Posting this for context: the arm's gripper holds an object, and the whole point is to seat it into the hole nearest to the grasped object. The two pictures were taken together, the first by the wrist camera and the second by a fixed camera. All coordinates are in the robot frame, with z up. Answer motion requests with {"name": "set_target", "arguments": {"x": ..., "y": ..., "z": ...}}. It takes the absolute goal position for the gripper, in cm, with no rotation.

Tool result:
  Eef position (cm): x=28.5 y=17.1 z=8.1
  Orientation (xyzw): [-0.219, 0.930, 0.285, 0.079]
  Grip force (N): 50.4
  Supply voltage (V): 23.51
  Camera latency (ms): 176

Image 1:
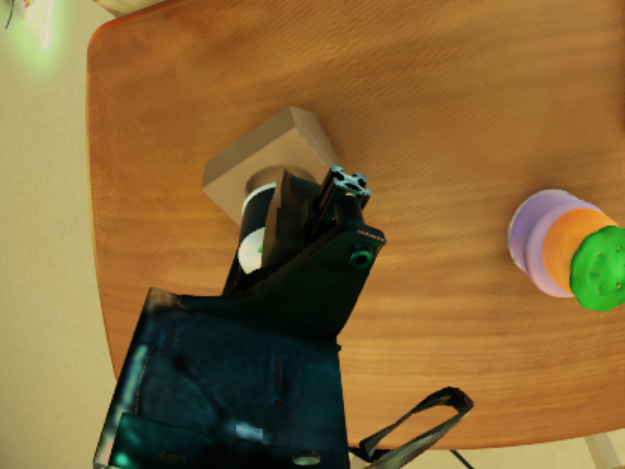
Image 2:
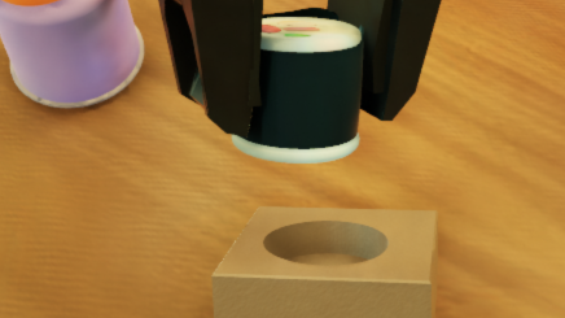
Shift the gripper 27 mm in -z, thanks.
{"name": "set_target", "arguments": {"x": 28.5, "y": 17.1, "z": 5.4}}
